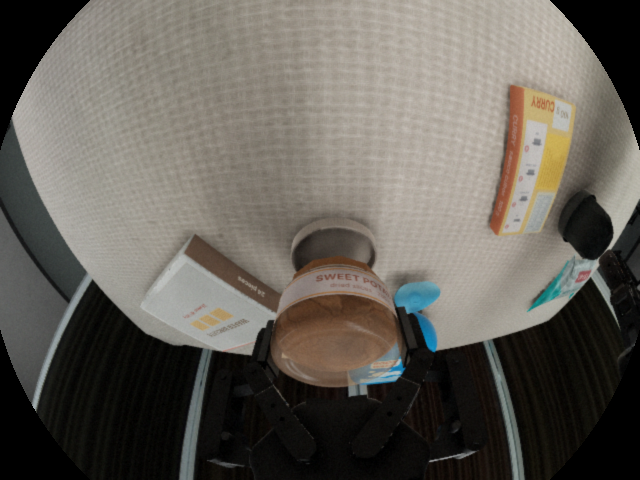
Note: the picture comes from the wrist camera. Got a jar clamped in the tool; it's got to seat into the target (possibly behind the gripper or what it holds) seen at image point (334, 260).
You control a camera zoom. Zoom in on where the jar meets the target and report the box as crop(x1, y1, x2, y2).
crop(200, 130, 480, 410)
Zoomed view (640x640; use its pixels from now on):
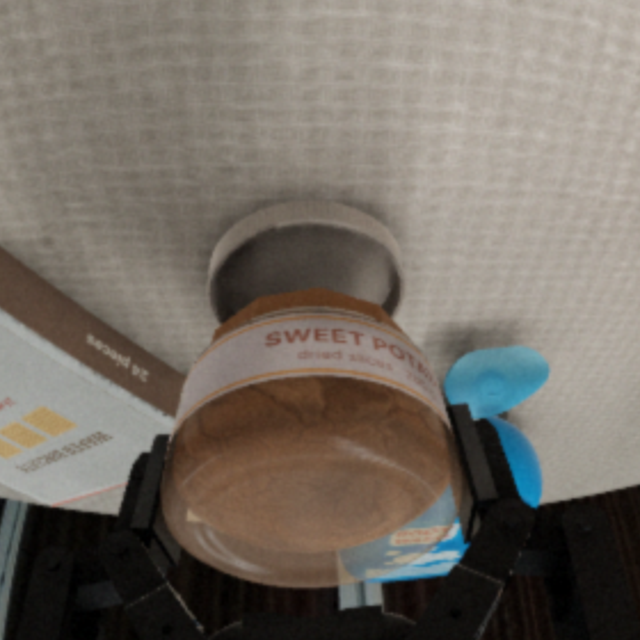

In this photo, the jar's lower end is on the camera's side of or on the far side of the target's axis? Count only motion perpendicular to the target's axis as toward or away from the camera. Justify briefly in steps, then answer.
Leading end at (309, 378), target at (307, 298)
Gap along the axis ≈ 42.0 mm
Pushed straight in, it lands at (306, 293)
Its miss has a component of 5.6 px towards the camera
Scale that way ≈ 1.69 px/mm
Offset = 5.6 / 1.69 = 3.3 mm
Answer: Camera's side

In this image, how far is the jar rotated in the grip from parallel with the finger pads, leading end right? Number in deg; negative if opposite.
0

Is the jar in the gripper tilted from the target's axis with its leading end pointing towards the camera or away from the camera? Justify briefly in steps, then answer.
If it were straight, the jar would be seen about 55° from end-on
It's seen about 42° from end-on
Its back end leans 55 - 42 = 13° towards the camera, so its leading end points away from the camera
Answer: Away

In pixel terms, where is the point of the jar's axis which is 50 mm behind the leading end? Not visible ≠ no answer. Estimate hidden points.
(311, 494)

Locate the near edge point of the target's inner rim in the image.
(304, 224)

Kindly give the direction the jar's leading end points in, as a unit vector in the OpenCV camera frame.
[0.04, -0.47, 0.88]

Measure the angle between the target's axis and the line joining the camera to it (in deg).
47 degrees

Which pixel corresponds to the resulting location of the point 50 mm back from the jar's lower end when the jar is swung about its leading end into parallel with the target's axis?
(313, 512)
